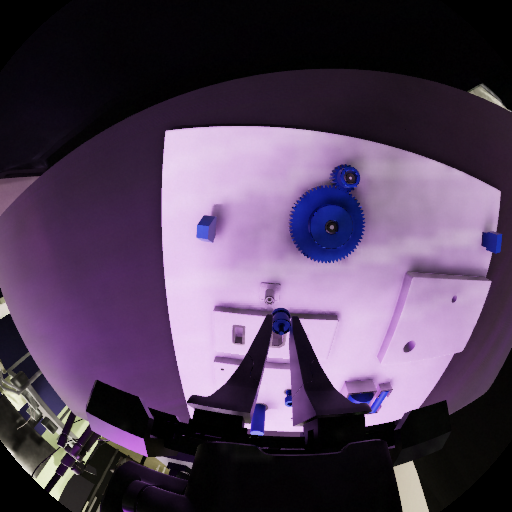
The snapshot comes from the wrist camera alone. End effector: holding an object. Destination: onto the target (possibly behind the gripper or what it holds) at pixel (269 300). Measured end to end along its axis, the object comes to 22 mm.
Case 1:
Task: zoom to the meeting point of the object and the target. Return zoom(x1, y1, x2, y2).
zoom(240, 270, 340, 370)
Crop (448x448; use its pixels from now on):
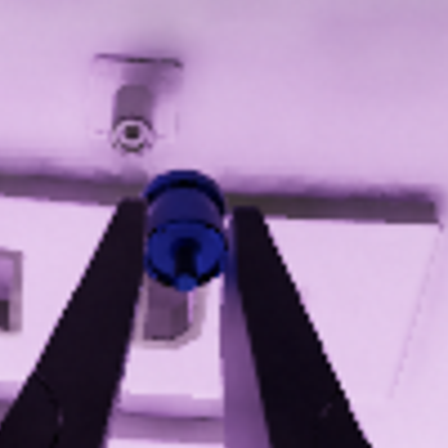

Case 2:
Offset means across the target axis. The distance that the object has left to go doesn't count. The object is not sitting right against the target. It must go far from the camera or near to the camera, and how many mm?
Near to the camera, by 2.5 mm.

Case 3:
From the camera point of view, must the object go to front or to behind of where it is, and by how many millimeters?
To front, 2.5 mm

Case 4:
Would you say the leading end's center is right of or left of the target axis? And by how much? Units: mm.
8.7 mm right

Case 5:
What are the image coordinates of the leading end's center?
(181, 204)

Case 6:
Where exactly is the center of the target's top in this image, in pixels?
(132, 137)

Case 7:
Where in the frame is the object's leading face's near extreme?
(182, 166)

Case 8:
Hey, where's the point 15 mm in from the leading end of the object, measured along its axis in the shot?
(185, 256)

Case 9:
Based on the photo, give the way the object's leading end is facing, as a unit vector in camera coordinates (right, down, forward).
[0.07, -0.28, 0.96]

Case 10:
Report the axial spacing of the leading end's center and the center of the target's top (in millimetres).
19.3

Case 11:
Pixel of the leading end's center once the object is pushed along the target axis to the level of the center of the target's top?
(179, 149)

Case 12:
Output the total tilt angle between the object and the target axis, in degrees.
1
